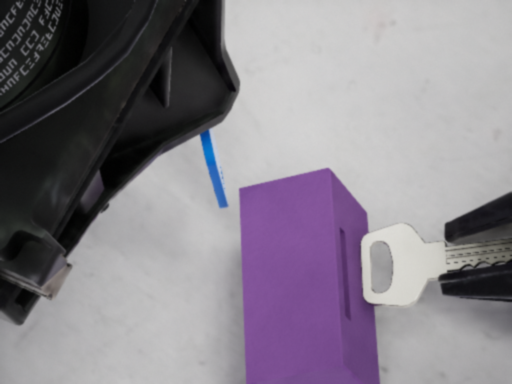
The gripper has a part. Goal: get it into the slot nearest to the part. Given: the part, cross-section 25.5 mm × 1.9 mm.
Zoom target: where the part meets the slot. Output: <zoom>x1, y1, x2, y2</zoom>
<zoom>272, 144, 512, 384</zoom>
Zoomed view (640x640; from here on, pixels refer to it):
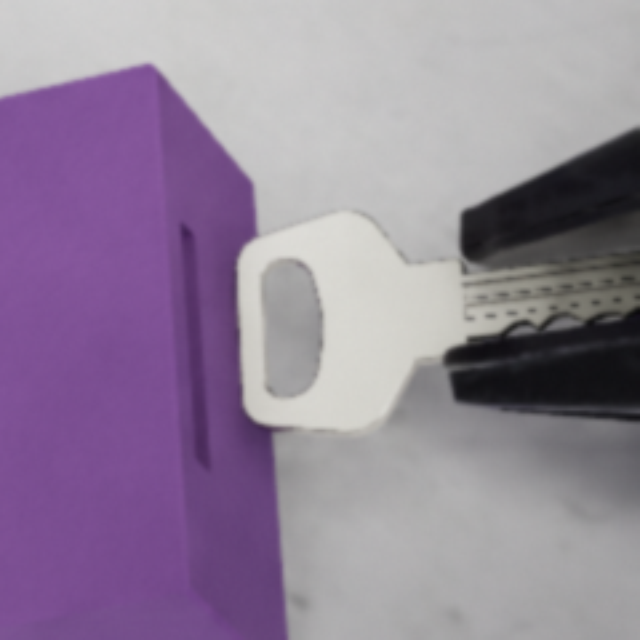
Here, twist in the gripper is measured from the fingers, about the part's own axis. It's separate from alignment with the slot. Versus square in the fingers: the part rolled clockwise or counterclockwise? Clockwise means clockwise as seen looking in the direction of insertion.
clockwise
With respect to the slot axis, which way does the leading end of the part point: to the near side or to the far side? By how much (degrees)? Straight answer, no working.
near side, 1°
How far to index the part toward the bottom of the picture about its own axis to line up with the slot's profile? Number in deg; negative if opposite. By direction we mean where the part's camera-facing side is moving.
-7
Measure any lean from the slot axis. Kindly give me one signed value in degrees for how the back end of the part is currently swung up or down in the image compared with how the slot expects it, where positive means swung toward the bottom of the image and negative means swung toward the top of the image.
+5°
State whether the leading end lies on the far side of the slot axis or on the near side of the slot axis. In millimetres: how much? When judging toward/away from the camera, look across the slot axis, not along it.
far side, 14 mm
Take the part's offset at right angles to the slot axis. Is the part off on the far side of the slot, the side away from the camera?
Yes
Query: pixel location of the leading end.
(239, 336)
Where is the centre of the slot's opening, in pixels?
(195, 346)
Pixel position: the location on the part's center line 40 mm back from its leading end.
(599, 291)
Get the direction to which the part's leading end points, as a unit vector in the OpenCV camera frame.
[-0.94, 0.13, 0.31]
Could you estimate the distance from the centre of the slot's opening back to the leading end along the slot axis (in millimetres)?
1 mm
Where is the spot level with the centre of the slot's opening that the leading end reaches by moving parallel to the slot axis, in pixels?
(231, 337)
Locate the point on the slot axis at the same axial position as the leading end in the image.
(203, 344)
